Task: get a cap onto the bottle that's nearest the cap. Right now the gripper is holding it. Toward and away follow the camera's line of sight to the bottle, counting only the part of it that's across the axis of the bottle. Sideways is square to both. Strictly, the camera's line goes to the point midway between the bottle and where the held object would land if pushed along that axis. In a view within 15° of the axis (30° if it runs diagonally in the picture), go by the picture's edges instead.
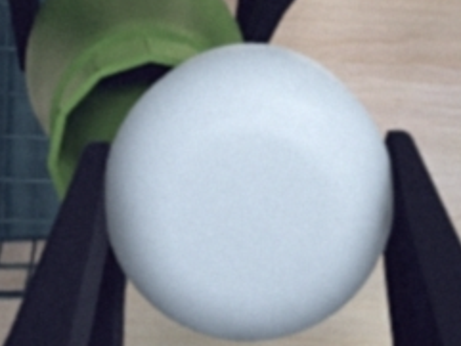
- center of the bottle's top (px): x=155, y=156
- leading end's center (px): x=250, y=168
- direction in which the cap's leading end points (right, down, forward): [-0.01, -0.08, 1.00]
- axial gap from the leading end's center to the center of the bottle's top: 0.009 m
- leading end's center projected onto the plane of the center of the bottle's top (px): x=241, y=153

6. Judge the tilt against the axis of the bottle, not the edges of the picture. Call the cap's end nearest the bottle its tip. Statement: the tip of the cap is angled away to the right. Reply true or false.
true

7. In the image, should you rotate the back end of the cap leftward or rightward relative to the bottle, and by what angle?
Rightward, 7.7°

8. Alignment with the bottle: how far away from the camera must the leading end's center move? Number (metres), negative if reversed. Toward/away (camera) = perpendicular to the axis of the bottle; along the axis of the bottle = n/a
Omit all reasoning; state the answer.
-0.006

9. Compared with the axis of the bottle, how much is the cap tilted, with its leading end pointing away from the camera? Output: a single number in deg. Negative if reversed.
8.2

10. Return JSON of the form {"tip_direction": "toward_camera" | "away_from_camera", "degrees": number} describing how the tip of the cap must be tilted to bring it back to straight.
{"tip_direction": "toward_camera", "degrees": 8.2}
